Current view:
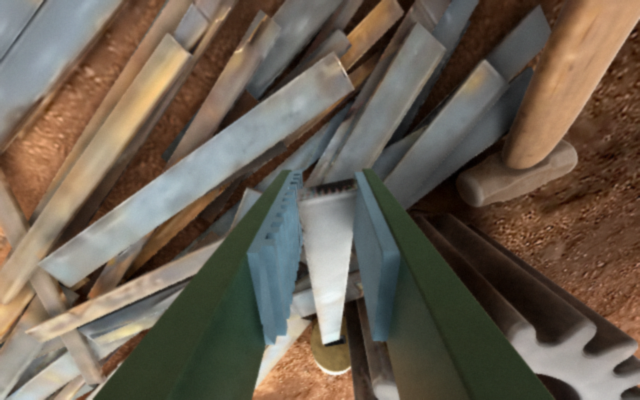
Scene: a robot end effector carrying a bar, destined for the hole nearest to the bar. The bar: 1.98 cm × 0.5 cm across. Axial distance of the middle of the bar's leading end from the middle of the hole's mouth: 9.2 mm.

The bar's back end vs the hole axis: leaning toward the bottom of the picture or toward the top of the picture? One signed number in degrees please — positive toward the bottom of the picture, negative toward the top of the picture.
+1
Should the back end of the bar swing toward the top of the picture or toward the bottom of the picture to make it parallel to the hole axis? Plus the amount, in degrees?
1° up
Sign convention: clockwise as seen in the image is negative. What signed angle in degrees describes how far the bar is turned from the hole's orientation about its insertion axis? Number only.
7
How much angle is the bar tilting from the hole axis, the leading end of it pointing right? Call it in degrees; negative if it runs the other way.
+1
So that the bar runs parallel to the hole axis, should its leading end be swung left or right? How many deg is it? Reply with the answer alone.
1° left
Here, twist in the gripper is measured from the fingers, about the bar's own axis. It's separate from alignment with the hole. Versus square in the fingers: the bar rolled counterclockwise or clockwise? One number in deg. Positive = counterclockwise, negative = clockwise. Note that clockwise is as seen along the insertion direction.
+15
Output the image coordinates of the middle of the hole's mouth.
(335, 340)
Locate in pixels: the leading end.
(330, 339)
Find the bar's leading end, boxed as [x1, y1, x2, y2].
[321, 334, 339, 344]
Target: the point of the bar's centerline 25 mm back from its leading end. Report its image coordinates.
(330, 334)
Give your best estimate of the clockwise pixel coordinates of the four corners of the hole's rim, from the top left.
(324, 338), (344, 335), (345, 343), (325, 346)
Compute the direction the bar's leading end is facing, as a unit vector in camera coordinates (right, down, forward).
[0.04, 0.67, 0.74]
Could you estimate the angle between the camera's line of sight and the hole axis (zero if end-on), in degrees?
11
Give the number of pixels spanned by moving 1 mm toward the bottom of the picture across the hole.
1.0
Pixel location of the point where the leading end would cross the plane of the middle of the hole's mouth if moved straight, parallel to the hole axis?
(330, 341)
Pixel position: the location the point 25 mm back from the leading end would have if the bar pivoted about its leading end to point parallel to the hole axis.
(330, 334)
